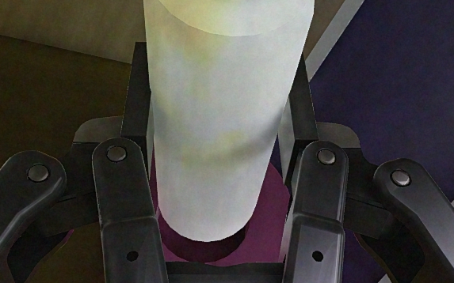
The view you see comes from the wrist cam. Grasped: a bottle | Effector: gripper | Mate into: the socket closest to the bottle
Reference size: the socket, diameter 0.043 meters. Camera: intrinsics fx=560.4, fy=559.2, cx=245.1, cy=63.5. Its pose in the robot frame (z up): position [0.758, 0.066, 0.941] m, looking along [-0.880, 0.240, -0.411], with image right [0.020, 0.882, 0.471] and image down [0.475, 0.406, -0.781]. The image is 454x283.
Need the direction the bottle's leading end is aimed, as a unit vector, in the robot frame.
[-0.44, 0.34, -0.83]
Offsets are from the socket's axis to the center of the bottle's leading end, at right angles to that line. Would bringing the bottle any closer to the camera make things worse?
No
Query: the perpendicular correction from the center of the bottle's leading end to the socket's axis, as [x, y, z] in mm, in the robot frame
[0.7, -0.2, -0.4]
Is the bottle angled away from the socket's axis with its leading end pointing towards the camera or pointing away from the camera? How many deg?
towards, 1°
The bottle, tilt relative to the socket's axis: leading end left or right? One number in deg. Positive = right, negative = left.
1
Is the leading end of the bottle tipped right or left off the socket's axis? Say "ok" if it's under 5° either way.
ok
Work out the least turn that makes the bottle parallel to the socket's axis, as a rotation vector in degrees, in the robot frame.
[-1, 1, 1]
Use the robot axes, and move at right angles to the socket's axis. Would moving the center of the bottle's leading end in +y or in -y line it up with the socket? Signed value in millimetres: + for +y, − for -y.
0
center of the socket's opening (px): [203, 215]
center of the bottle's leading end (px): [207, 193]
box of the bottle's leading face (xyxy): [157, 149, 257, 242]
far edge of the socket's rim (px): [211, 171]
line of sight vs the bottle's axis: 22°
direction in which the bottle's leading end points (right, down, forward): [-0.10, 0.58, 0.81]
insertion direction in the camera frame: [-0.12, 0.56, 0.82]
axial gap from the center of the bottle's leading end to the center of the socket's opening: 25 mm
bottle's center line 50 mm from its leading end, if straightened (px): [217, 139]
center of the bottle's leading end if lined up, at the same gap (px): [207, 195]
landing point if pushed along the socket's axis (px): [204, 213]
